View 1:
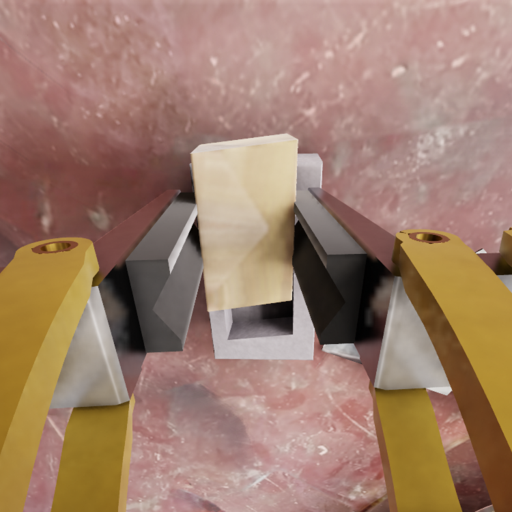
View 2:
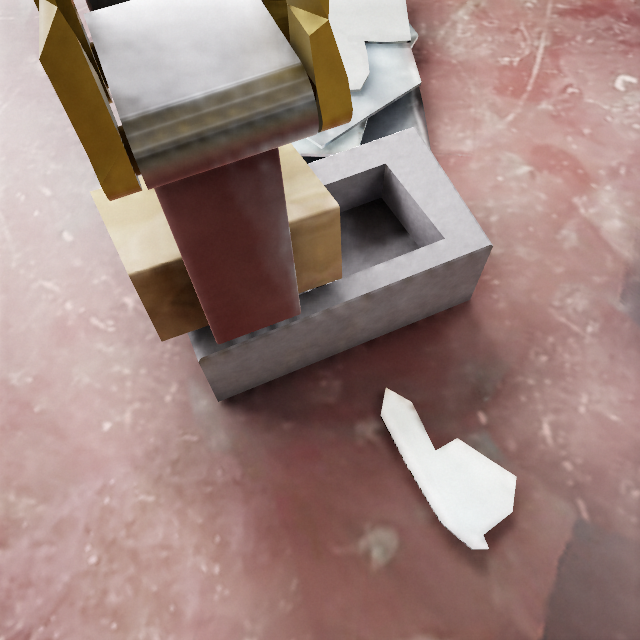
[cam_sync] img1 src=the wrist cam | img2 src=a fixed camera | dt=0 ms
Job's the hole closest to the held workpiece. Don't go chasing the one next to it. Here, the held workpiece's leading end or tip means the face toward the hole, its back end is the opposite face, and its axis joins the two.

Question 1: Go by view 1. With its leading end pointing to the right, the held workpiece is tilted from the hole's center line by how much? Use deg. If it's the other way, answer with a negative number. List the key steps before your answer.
Leading end at (245, 213)
20 mm back along its center line: (246, 228)
If it were straight, that would be at (238, 227)
The difference has a component of 7.9 px to the right
At about 3.03 px/mm, that's 7.9 / 3.03 = 2.6 mm
Its back end leans asin(2.6 / 20) = 7° that way, so its leading end points to the left
Answer: -7
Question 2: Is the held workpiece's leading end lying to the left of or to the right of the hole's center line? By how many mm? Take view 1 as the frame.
left, 13.3 mm
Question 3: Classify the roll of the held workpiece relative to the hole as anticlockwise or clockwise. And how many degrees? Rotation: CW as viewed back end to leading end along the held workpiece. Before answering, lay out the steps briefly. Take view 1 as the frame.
Across its leading end, its midline runs from (206, 213) to (284, 212)
Matched to the hole, that would run from (206, 214) to (284, 211)
So it's rolled about 1° clockwise
Answer: clockwise, 1°
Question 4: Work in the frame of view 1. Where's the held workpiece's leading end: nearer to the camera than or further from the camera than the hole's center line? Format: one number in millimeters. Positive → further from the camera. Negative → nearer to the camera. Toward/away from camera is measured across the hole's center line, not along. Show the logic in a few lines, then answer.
View 1: leading end at (245, 213), hole at (257, 287)
View 2: leading end at (231, 271), hole at (335, 229)
Let g be the gap along the axis, d the offset away from view 1's camera, and s the offset to the right in view 1
s ≈ -13.3 mm
In view 1 it looks -26.8 mm out along the axis: 0.43 g + 0.9 d + 0.09 s = -26.8
In view 2 it looks -11.8 mm out along the axis: 0.56 g + 0.08 d + 0.82 s = -11.8
Solving: g = 2.6 mm, d = -29.7 mm
Answer: -29.7
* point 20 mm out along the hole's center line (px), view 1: (252, 309)
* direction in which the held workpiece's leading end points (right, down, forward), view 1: [-0.08, -0.53, 0.85]
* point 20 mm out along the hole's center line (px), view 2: (335, 185)
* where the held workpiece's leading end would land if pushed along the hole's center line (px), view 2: (232, 276)
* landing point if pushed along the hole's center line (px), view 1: (246, 211)
